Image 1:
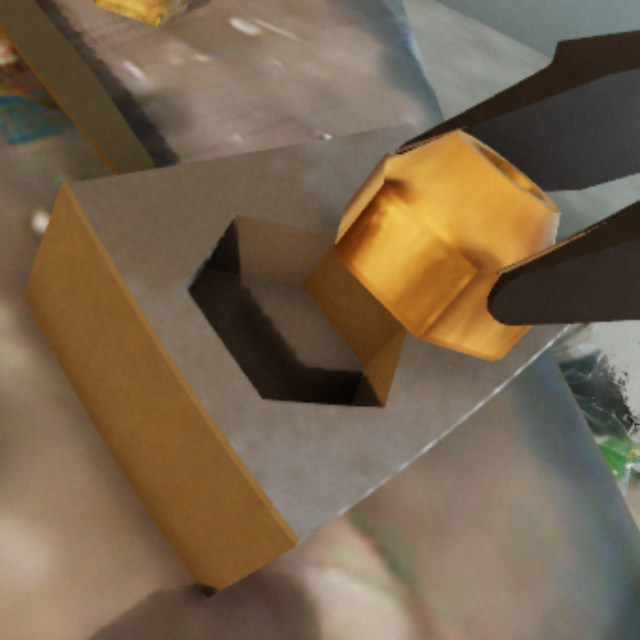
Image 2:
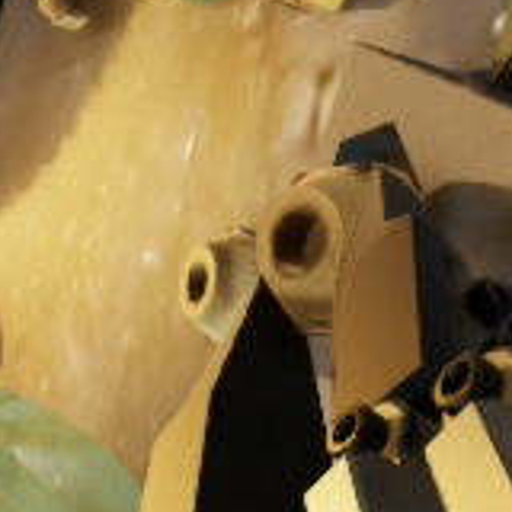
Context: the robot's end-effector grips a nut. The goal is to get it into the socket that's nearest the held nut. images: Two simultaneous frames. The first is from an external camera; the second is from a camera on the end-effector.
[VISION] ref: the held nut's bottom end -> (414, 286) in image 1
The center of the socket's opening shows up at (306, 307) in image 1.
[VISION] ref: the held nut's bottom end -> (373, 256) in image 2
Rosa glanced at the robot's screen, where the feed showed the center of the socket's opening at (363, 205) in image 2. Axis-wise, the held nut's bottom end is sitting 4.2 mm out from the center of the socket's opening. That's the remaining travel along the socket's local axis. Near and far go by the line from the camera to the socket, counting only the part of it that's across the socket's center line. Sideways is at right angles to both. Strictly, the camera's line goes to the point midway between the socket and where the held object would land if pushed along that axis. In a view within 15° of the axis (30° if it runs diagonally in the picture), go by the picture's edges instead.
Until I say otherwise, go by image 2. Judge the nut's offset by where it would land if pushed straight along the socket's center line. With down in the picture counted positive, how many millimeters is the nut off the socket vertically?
7.7 mm

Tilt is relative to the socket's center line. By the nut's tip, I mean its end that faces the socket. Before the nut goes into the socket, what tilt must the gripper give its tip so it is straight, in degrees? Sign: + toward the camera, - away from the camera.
+18°

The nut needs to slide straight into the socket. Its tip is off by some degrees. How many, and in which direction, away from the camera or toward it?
18 degrees, away from the camera.

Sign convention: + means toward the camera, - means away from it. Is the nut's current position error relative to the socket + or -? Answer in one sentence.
The error is +.

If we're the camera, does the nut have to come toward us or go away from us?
away from us

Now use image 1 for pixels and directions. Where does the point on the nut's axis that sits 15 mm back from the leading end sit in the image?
(491, 193)

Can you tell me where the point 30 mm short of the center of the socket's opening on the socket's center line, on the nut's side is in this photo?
(455, 118)

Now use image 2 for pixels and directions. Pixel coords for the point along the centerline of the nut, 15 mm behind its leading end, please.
(312, 244)

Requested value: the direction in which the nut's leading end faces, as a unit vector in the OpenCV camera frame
[0.60, 0.26, 0.76]

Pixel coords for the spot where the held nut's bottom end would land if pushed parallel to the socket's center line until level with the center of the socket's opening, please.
(395, 260)

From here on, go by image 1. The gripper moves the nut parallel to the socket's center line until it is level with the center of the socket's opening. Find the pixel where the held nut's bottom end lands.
(396, 306)
